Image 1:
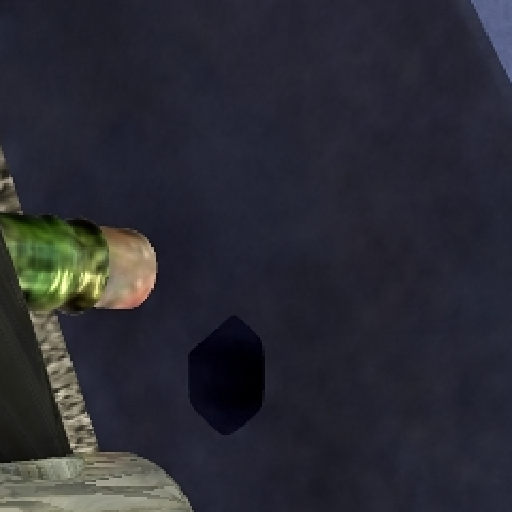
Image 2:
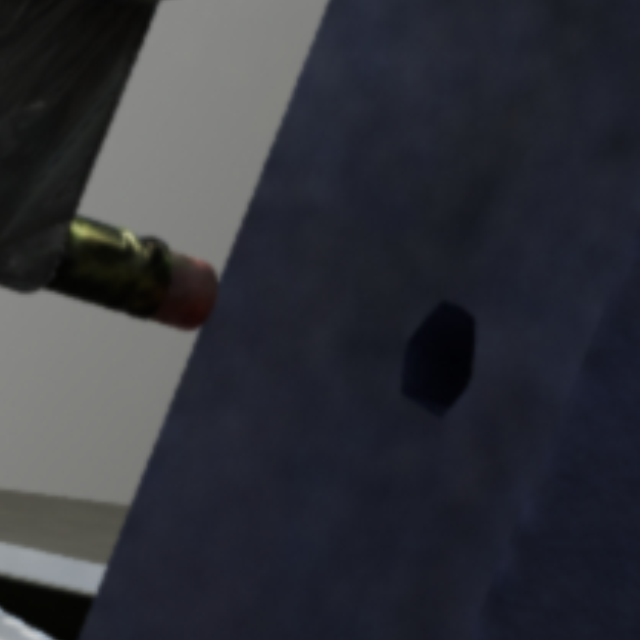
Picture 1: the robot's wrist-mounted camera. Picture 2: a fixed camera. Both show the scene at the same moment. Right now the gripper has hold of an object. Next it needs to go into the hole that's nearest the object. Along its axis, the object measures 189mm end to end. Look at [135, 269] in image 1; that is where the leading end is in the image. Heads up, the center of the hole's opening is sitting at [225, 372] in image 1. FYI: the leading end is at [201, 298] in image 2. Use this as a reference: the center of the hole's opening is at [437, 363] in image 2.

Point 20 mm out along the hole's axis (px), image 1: [39, 366]
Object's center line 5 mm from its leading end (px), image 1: [84, 266]
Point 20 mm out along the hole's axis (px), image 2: [246, 304]
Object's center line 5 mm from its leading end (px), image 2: [152, 283]
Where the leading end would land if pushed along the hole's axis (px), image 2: [363, 348]
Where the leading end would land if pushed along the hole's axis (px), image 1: [295, 281]
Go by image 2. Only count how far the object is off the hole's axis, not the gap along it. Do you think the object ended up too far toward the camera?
No
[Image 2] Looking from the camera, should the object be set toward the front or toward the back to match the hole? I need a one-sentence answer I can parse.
It should be set toward the front.
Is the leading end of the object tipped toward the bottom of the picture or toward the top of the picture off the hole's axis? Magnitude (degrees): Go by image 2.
0°
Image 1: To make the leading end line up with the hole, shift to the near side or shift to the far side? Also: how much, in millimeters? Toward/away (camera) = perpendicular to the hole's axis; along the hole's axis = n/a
Far side, 8 mm
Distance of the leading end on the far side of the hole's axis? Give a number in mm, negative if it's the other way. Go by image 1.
-8
